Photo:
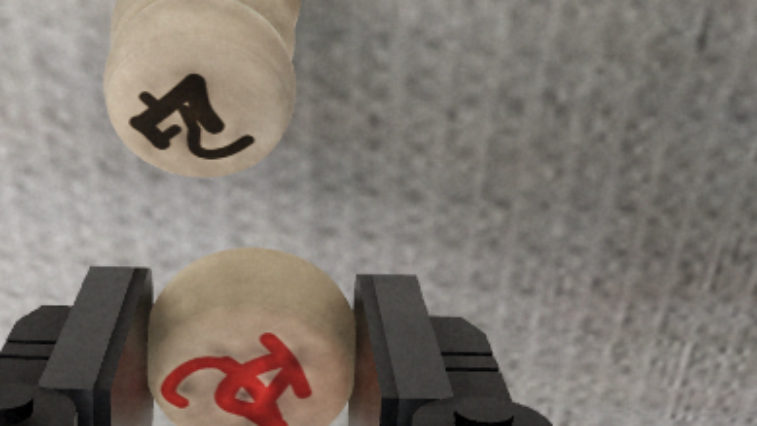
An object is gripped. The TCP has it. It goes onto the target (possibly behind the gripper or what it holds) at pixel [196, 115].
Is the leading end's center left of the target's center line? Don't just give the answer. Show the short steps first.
Leading end at (253, 320), target at (196, 115)
Gap along the axis ≈ 29.0 mm
Pushed straight on, it lands at (265, 157)
Its miss has a component of 72.1 px right
Scale that way ≈ 7.62 px/mm
Offset = 72.1 / 7.62 = 9.5 mm
Answer: no
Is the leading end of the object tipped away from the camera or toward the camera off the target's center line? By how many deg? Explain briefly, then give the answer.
If it were straight, the object would be seen about 49° from end-on
It's seen about 40° from end-on
Its rear end leans 49 - 40 = 9° toward the camera, so its leading end points away from the camera
Answer: away, 9°
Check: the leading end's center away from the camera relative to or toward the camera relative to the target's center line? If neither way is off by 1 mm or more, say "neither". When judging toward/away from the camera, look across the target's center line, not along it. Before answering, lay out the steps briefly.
Leading end at (253, 320), target at (196, 115)
Gap along the axis ≈ 29.0 mm
Pushed straight on, it lands at (265, 157)
Its miss has a component of 33.7 px away from the camera
Scale that way ≈ 5.77 px/mm
Offset = 33.7 / 5.77 = 5.8 mm
Answer: away
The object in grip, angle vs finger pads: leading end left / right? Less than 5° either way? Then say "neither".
neither
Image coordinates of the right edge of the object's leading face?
(351, 328)
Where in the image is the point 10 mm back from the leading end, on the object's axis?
(250, 377)
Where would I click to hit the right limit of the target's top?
(286, 125)
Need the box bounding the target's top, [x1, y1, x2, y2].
[106, 42, 286, 181]
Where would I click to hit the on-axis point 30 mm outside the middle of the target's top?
(175, 285)
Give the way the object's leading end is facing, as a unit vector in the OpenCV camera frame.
[0.01, -0.65, 0.76]
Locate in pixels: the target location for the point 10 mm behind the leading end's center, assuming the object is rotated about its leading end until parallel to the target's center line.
(248, 385)
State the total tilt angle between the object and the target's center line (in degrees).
8°
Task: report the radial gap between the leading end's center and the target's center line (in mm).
11.1 mm
